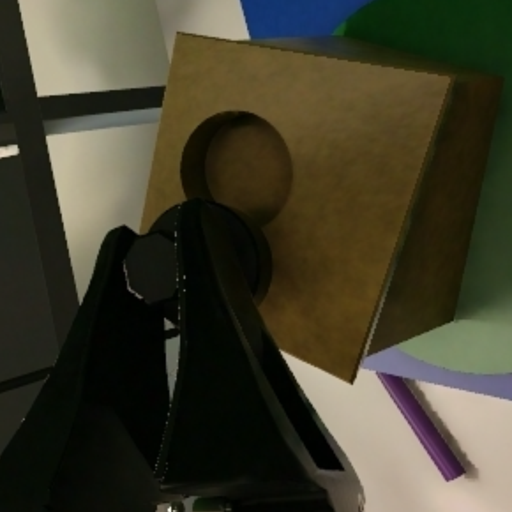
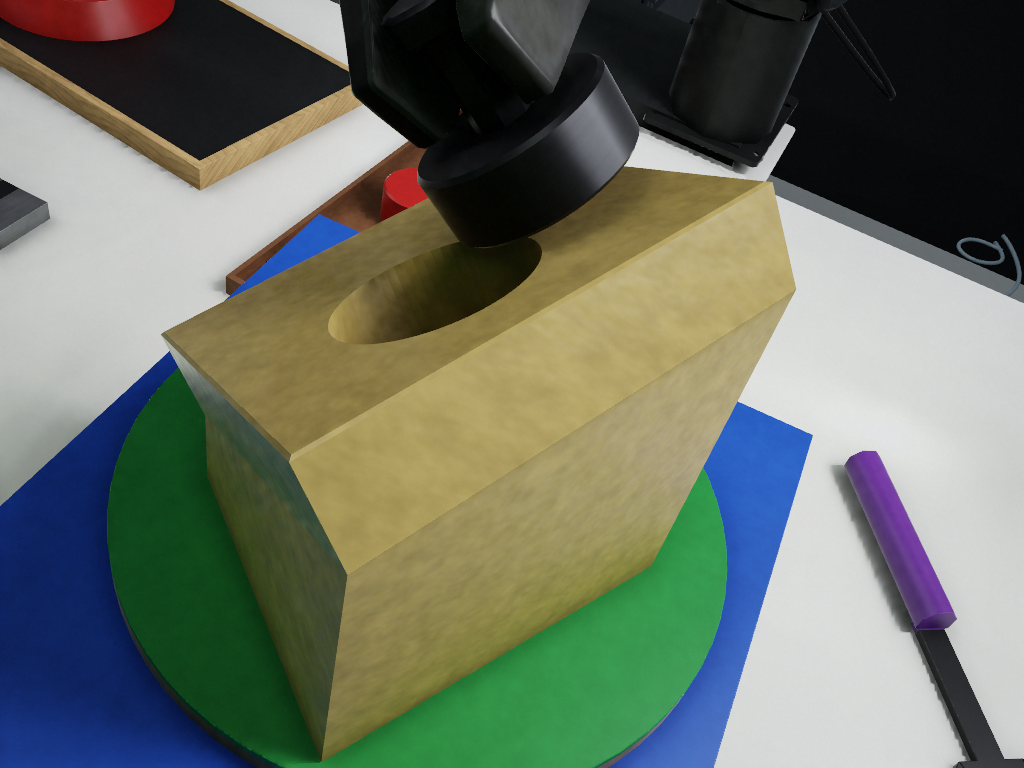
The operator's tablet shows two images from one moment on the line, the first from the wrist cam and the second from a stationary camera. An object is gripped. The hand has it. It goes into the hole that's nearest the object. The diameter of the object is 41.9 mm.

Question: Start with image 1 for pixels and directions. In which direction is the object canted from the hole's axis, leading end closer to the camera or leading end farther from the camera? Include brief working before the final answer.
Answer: Leading end at (213, 264)
30 mm back along its center line: (175, 266)
If it were straight, that would be at (166, 288)
The difference has a component of 13.5 px closer to the camera
At about 2.78 px/mm, that's 13.5 / 2.78 = 4.9 mm
Its back end leans asin(4.9 / 30) = 9° that way, so its leading end points farther from the camera
Answer: Farther
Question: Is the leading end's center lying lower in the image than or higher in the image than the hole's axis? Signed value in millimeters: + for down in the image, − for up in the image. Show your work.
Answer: Leading end at (213, 264), hole at (232, 172)
Gap along the axis ≈ 6.4 mm
Pushed straight in, it lands at (222, 260)
Its miss has a component of 79.2 px down in the image
Scale that way ≈ 2.84 px/mm
Offset = 79.2 / 2.84 = 27.9 mm
Answer: +27.9
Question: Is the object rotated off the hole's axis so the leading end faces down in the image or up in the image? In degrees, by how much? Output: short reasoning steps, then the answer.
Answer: Leading end at (213, 264)
30 mm back along its center line: (175, 266)
If it were straight, that would be at (166, 288)
The difference has a component of 18.6 px up in the image
At about 3.47 px/mm, that's 18.6 / 3.47 = 5.4 mm
Its back end leans asin(5.4 / 30) = 10° that way, so its leading end points down in the image
Answer: Down, 10 deg
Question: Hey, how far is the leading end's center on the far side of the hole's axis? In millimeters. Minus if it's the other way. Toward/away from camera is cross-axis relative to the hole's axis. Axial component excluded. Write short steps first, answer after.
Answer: Image 1: leading end at (213, 264), hole at (232, 172)
Image 2: leading end at (546, 182), hole at (433, 285)
Let g be the gap along the axis, d the offset away from image 1's camera, and s the offset downward in image 1
s ≈ 27.9 mm
In image 1 it looks 11.3 mm out along the axis: 0.43 g + 0.88 d - 0.18 s = 11.3
In image 2 it looks 10.7 mm out along the axis: 0.94 g - 0.19 d + 0.27 s = 10.7
Solving: g = 6.5 mm, d = 15.4 mm
Answer: +15.4
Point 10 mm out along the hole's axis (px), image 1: (219, 174)
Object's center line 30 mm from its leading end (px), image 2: (465, 52)
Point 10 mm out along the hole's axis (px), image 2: (414, 237)
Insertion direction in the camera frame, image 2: [0.32, 0.84, 0.44]
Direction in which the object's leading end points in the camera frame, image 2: [0.52, 0.71, 0.48]
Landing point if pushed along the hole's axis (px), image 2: (556, 212)
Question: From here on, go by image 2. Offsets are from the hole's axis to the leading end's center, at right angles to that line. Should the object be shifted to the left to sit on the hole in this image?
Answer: Yes
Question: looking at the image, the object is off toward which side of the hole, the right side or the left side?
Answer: the right side
